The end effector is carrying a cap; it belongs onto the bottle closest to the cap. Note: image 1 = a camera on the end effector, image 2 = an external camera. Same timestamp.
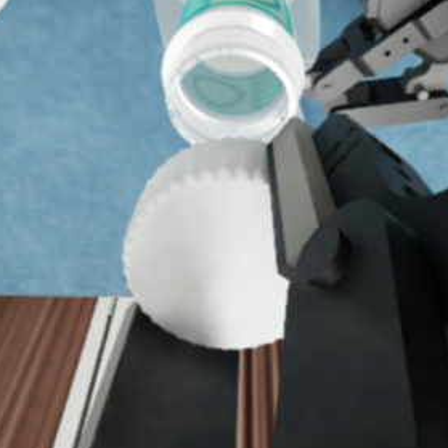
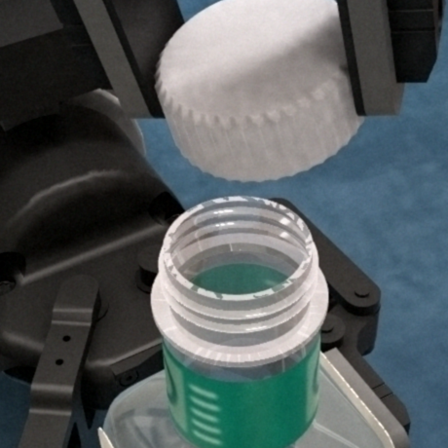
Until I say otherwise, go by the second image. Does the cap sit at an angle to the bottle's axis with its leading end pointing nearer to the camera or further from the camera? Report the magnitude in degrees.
Further, 6 degrees
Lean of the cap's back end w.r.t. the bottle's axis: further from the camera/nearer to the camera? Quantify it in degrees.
Nearer, 6 degrees
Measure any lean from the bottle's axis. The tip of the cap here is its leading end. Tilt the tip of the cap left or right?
Left
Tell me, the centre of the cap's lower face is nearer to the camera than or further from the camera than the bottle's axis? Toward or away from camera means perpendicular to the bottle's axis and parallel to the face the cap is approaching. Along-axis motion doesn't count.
Further
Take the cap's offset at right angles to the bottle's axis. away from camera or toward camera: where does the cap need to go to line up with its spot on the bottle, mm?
toward camera, 4 mm
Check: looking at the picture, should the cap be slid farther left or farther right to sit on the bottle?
Farther left
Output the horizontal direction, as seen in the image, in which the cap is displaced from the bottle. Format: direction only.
right
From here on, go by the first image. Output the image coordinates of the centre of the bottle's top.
(232, 106)
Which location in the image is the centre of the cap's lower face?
(234, 223)
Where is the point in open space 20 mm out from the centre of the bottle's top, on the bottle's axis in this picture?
(228, 158)
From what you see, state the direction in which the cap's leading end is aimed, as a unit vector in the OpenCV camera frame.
[-0.04, -0.33, 0.94]
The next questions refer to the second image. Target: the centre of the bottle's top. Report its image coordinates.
(237, 245)
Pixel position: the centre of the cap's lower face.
(270, 109)
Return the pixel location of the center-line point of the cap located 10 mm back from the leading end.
(258, 66)
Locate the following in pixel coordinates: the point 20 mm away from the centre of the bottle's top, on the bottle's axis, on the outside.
(235, 168)
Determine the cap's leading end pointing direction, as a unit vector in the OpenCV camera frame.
[0.23, 0.61, 0.76]
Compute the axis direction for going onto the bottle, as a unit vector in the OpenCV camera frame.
[0.02, 0.70, 0.71]
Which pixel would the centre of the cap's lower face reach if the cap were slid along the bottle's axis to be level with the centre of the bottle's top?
(270, 229)
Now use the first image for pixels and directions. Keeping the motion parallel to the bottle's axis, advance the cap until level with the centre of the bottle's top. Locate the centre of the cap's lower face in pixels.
(238, 134)
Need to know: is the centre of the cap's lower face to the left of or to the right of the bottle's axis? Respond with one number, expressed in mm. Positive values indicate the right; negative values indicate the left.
2
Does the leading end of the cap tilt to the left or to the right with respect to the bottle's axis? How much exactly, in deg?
Right, 1 degree
